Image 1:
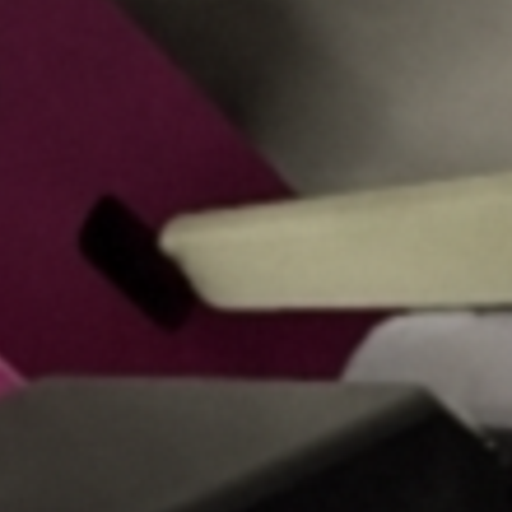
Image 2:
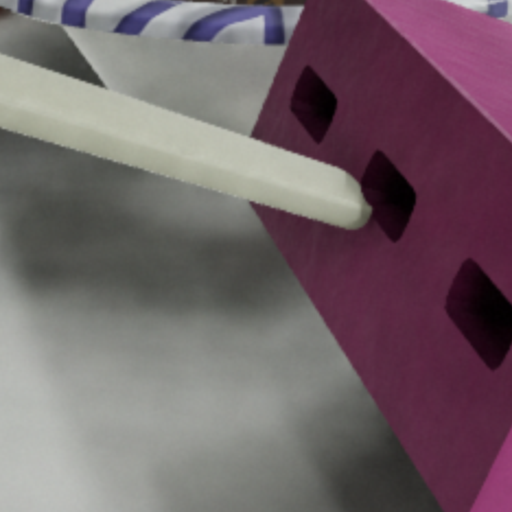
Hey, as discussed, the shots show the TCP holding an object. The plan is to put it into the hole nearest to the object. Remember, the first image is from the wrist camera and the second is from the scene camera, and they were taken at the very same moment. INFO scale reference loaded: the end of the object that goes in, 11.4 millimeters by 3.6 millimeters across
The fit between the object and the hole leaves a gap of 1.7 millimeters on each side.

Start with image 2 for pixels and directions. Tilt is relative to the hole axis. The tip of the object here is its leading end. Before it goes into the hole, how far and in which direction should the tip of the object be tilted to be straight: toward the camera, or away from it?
1.7° away from the camera
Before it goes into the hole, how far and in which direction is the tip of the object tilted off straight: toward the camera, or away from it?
1.7° toward the camera
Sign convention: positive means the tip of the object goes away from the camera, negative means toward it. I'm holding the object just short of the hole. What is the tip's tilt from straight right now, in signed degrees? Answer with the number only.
-1.7
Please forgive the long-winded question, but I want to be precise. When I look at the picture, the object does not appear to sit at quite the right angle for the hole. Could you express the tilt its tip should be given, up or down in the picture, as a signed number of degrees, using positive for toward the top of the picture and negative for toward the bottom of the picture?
+3.2°
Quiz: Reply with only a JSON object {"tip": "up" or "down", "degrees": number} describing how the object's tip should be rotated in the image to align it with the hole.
{"tip": "up", "degrees": 3.2}
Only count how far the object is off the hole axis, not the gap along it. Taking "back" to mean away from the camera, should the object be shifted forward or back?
forward
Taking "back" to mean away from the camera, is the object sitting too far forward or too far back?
too far back
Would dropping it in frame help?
No
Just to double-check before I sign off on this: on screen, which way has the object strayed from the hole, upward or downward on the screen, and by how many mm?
Downward, 2 mm
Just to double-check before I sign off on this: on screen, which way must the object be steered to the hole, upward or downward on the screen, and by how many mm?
Upward, 2 mm
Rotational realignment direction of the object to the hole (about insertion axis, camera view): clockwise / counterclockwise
counterclockwise
